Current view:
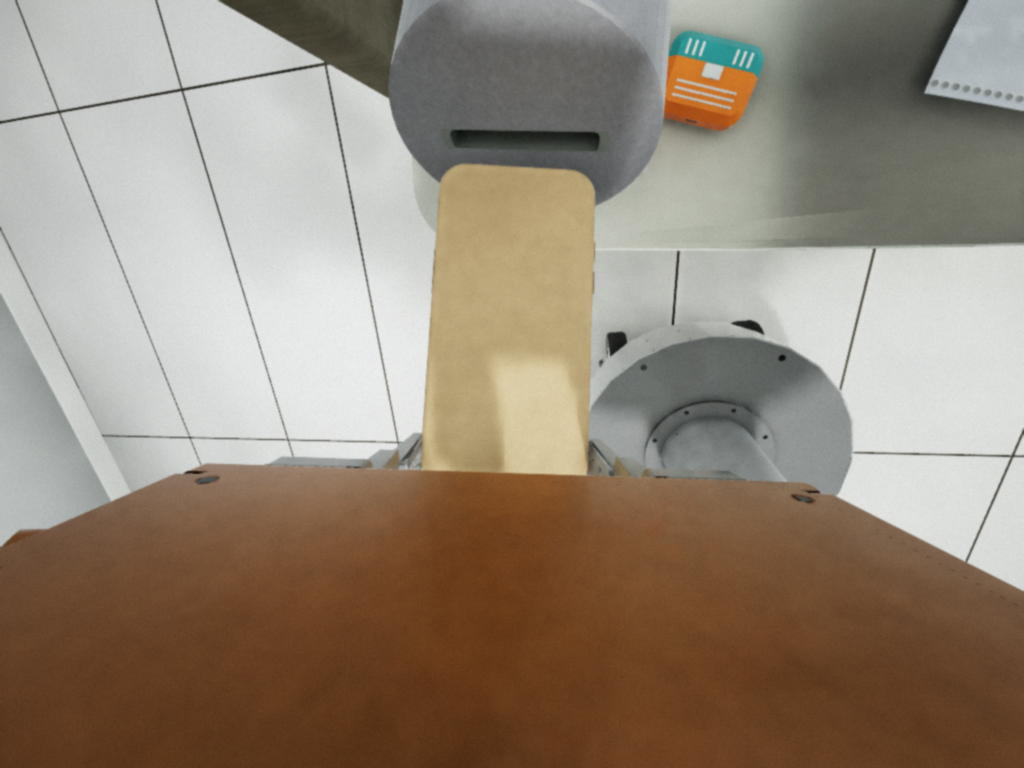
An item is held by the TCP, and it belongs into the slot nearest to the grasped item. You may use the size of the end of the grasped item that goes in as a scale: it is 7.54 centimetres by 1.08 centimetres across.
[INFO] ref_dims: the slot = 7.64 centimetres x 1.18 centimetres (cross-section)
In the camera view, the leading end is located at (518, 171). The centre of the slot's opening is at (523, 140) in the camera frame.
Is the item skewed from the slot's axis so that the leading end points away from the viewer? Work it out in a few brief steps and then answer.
If it were straight, the item would be seen about 52° from end-on
It's seen about 55° from end-on
Its back end leans 55 - 52 = 3° away from the viewer, so its leading end points toward the viewer
Answer: No
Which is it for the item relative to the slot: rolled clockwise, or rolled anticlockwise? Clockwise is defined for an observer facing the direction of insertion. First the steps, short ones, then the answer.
Across its leading end, its midline runs from (456, 167) to (580, 174)
Matched to the slot, that would run from (458, 173) to (581, 168)
So it's rolled about 8° clockwise
Answer: Clockwise
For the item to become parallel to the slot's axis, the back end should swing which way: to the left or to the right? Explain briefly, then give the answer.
Leading end at (518, 171)
50 mm back along its center line: (513, 269)
If it were straight, that would be at (505, 266)
The difference has a component of 8.5 px to the right
At about 2.11 px/mm, that's 8.5 / 2.11 = 4.0 mm
Its back end leans asin(4.0 / 50) = 5° that way, so its leading end points to the left
Answer: Left
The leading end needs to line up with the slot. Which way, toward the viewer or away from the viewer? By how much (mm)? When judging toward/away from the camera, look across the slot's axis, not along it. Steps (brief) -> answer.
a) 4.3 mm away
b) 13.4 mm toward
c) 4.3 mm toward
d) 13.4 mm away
Leading end at (518, 171), slot at (523, 140)
Gap along the axis ≈ 20.7 mm
Pushed straight in, it lands at (523, 133)
Its miss has a component of 6.8 px toward the viewer
Scale that way ≈ 1.57 px/mm
Offset = 6.8 / 1.57 = 4.3 mm
Answer: a
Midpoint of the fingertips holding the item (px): (506, 452)
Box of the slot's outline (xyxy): [448, 129, 600, 151]
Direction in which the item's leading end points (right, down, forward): [0.05, -0.99, 0.10]
